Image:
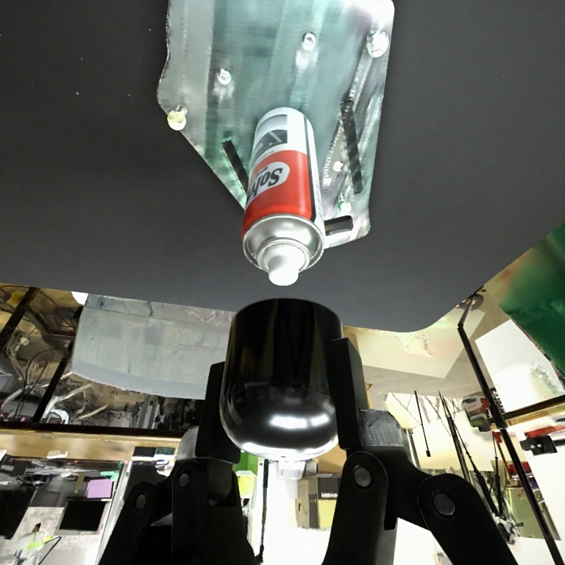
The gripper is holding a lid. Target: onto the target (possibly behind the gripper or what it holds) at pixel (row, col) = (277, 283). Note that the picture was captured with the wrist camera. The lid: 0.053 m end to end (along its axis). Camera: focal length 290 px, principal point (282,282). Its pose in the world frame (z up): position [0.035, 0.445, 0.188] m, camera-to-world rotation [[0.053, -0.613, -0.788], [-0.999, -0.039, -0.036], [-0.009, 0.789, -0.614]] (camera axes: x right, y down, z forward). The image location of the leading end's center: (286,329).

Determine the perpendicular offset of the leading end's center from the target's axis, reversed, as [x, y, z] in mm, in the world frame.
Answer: [-4.6, 1.6, 0.0]
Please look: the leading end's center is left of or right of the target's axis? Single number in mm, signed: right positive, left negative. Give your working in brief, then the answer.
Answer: Leading end at (286,329), target at (283,277)
Gap along the axis ≈ 35.7 mm
Pushed straight on, it lands at (286,272)
Its miss has a component of 3.3 px right
Scale that way ≈ 1.79 px/mm
Offset = 3.3 / 1.79 = 1.8 mm
Final answer: 1.8
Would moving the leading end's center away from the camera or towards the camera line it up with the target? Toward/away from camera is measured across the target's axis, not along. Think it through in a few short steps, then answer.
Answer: Leading end at (286,329), target at (283,277)
Gap along the axis ≈ 35.7 mm
Pushed straight on, it lands at (286,272)
Its miss has a component of 5.1 px towards the camera
Scale that way ≈ 1.13 px/mm
Offset = 5.1 / 1.13 = 4.5 mm
Final answer: Away
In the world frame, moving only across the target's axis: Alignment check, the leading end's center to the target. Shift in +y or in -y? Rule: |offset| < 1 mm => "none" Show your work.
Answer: Move right ≈ -1.8 mm, along [0.06, -1.00, 0.00]
Move away from the camera ≈ 4.5 mm, along [-1.00, -0.06, 0.00]
y: -1.8 × -1.0 + 4.5 × -0.06 = 1.5 mm
Final answer: +y
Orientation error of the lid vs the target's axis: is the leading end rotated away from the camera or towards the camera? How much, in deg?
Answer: Away, 1°
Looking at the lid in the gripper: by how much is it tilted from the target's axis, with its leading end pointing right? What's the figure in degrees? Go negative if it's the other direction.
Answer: 1
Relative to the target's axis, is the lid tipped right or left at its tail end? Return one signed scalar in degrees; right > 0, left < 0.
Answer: -1
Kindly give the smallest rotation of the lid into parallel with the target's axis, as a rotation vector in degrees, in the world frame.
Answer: [1, -1, 0]
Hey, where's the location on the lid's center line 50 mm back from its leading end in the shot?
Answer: (283,448)
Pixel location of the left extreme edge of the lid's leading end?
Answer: (231,328)
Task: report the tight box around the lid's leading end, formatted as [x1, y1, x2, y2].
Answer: [230, 297, 342, 354]
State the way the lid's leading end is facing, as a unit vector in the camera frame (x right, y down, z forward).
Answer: [0.03, -0.77, 0.63]
